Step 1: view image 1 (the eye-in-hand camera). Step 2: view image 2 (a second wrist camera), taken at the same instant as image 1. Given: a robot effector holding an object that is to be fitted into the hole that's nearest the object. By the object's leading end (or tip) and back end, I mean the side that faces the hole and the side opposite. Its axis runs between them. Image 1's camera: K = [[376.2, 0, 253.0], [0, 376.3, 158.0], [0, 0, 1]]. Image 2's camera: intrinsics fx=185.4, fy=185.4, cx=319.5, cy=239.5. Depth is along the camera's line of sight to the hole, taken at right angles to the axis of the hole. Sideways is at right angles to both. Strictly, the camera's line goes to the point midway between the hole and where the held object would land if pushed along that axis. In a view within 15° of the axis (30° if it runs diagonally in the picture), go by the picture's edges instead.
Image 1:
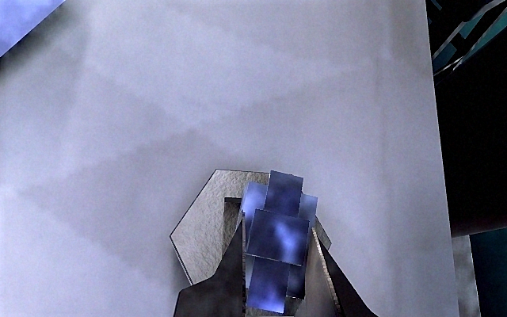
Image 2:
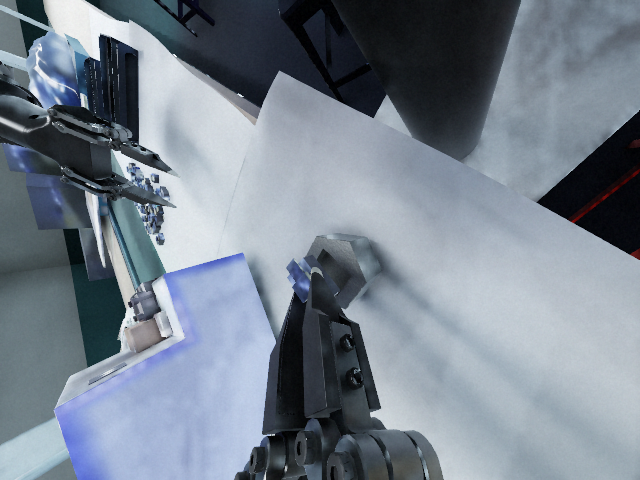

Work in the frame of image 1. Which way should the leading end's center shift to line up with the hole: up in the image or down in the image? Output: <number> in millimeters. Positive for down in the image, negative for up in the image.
-3
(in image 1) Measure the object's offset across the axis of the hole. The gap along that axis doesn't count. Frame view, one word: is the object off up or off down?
down
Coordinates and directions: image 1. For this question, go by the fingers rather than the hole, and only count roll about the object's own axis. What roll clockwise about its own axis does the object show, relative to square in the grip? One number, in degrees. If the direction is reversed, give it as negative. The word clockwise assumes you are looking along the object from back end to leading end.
0
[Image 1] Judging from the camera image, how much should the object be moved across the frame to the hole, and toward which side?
1 mm toward the left
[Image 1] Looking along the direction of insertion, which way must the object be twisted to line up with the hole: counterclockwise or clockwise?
counterclockwise
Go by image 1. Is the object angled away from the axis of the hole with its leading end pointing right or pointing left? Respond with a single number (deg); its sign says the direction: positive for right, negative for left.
-1
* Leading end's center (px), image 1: (268, 241)
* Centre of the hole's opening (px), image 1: (253, 239)
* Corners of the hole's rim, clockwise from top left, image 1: (224, 196), (283, 200), (283, 284), (220, 282)
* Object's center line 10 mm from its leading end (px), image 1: (276, 237)
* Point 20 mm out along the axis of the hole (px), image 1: (265, 230)
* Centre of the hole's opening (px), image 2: (330, 271)
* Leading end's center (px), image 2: (317, 281)
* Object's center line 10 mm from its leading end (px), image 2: (306, 286)
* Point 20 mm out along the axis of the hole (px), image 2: (311, 280)
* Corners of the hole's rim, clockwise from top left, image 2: (323, 248), (352, 275), (337, 295), (311, 269)
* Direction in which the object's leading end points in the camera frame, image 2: [0.57, -0.12, 0.81]
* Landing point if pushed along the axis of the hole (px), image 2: (333, 273)
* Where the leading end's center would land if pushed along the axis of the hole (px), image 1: (256, 248)
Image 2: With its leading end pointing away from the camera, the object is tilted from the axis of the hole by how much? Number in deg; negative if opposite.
1
